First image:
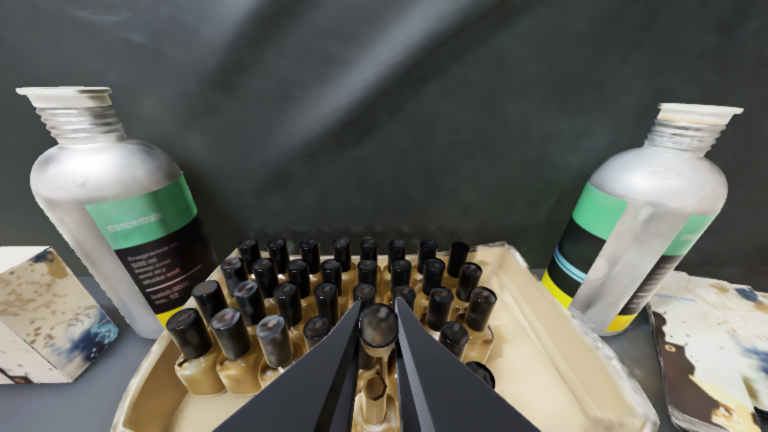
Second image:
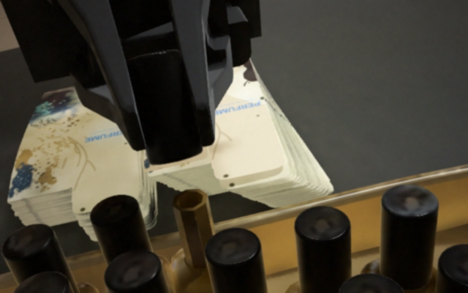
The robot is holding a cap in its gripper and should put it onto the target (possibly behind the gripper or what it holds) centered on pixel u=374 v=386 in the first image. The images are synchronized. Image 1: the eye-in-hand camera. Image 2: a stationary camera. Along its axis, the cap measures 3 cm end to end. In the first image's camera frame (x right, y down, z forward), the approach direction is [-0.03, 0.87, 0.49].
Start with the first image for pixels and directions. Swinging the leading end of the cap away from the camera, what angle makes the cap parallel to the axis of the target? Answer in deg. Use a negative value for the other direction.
-25
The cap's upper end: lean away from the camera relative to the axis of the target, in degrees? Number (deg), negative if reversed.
-25
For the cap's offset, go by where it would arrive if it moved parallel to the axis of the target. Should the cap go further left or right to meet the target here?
left
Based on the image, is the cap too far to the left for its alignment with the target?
No
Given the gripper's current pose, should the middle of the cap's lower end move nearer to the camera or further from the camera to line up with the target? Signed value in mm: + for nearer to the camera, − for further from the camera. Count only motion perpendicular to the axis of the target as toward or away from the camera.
9.9
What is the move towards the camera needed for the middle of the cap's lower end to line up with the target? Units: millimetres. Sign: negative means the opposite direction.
9.9
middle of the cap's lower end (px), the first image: [378, 337]
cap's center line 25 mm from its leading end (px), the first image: [378, 326]
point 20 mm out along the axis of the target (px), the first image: [374, 362]
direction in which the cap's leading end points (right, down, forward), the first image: [-0.02, 0.58, 0.81]
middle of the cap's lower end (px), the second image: [176, 158]
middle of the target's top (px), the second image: [189, 199]
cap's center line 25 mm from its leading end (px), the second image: [155, 71]
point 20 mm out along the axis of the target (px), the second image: [177, 147]
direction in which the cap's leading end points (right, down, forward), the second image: [0.22, 0.97, 0.13]
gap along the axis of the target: 22.6 mm
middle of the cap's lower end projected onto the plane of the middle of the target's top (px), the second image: [190, 219]
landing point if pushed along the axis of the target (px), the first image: [377, 365]
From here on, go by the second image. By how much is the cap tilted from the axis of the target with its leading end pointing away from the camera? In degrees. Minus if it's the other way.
-25
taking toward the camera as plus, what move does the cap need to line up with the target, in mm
-10.0 mm
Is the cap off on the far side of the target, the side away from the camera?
No
